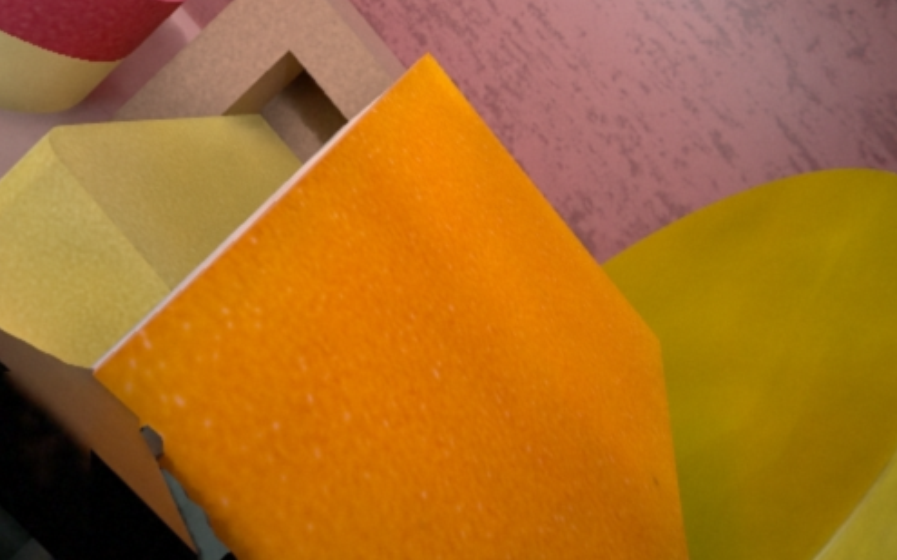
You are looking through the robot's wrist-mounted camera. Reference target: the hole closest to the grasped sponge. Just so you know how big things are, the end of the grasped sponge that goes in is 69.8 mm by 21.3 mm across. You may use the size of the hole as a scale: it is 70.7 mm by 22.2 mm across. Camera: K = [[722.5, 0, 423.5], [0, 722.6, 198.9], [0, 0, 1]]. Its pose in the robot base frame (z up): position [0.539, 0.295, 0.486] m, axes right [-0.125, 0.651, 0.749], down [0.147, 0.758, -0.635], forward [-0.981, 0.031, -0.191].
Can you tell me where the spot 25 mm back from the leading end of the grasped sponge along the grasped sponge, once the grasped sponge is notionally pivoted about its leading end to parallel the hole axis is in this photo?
[502, 262]

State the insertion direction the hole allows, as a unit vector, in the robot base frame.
[-1.00, 0.00, 0.00]

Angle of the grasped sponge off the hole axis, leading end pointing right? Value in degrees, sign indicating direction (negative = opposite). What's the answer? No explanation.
6

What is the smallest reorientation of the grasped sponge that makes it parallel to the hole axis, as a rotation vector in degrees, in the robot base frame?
[0, -14, -7]

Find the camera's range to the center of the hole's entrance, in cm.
16.0 cm

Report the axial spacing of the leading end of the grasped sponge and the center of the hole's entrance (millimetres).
19.6

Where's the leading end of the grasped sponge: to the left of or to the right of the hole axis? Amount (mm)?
32.9 mm right

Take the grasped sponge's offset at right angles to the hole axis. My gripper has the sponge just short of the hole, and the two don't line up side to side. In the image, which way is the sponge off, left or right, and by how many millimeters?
Right, 32.9 mm

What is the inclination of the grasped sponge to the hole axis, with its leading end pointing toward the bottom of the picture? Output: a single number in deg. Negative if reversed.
-14

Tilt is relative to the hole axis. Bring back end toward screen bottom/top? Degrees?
Toward screen top, 14°

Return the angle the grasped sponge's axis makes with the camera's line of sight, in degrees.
26

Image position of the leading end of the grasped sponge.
[504, 231]

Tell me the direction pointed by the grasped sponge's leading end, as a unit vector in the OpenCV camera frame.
[0.22, -0.39, 0.90]

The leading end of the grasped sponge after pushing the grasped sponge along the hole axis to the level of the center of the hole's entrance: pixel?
[506, 214]

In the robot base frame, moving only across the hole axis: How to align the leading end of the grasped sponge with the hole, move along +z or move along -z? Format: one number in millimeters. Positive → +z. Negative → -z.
-24.1

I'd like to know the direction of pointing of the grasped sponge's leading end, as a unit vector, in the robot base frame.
[-0.96, -0.12, 0.24]

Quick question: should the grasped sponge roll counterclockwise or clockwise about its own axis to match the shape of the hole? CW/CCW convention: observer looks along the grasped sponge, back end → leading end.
counterclockwise

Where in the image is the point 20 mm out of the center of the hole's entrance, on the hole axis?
[334, 223]

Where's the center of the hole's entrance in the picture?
[356, 206]
